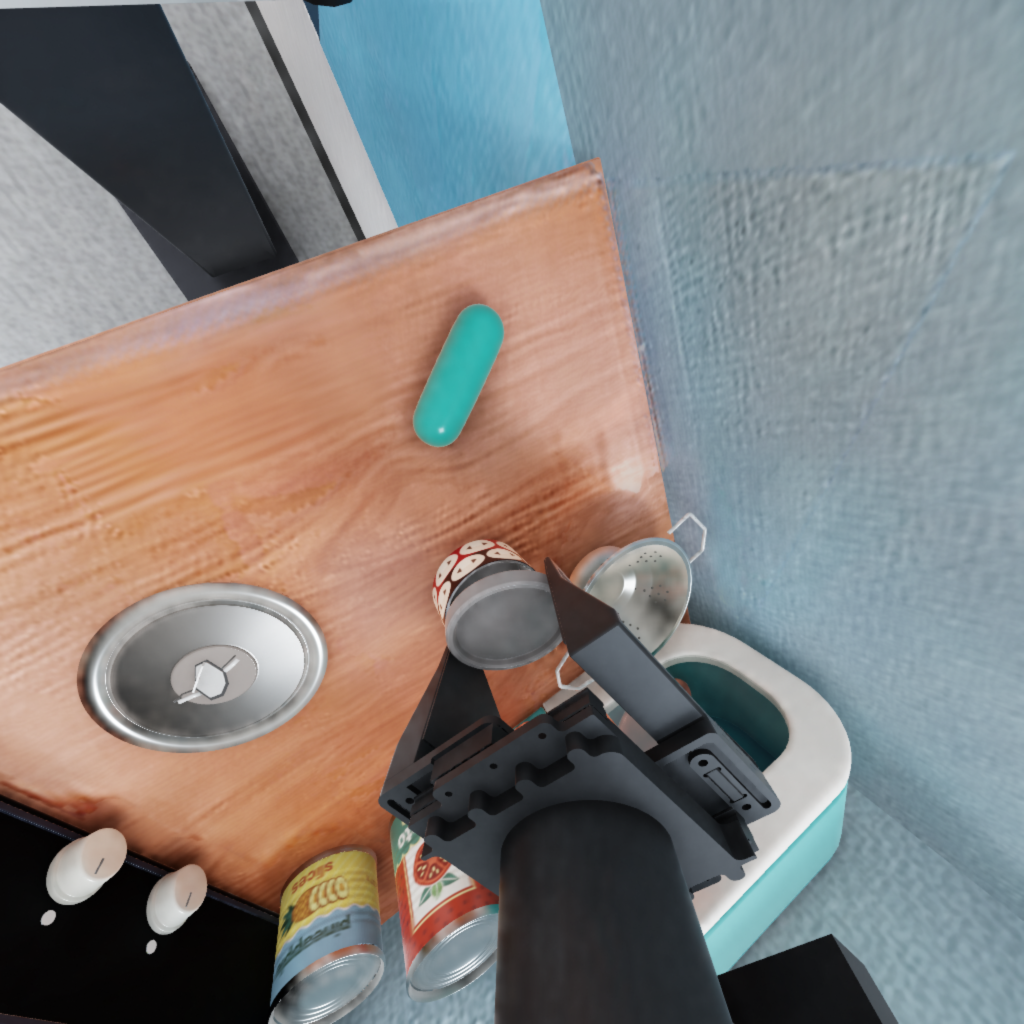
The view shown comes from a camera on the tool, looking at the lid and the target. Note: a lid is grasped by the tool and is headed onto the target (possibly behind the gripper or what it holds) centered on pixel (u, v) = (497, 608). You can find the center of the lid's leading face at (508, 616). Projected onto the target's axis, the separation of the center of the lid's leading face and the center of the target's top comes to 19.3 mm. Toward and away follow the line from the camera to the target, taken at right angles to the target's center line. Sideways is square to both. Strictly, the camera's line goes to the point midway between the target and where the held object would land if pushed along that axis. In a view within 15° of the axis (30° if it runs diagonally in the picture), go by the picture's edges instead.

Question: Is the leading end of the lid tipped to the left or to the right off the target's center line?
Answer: Right
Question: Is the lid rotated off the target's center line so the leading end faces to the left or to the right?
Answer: Right
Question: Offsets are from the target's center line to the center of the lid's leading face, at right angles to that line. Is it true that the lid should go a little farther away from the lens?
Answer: Yes
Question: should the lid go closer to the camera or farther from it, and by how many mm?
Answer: farther from the camera, 7 mm
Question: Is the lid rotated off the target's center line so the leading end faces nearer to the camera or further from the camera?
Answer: Nearer
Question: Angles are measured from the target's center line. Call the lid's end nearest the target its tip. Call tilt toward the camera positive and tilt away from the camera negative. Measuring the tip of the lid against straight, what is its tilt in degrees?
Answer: +7°
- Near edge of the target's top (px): (470, 571)
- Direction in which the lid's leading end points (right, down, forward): [-0.21, -0.54, 0.81]
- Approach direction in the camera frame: [-0.41, -0.31, 0.86]
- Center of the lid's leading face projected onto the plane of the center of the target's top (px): (494, 598)
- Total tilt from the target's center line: 18°
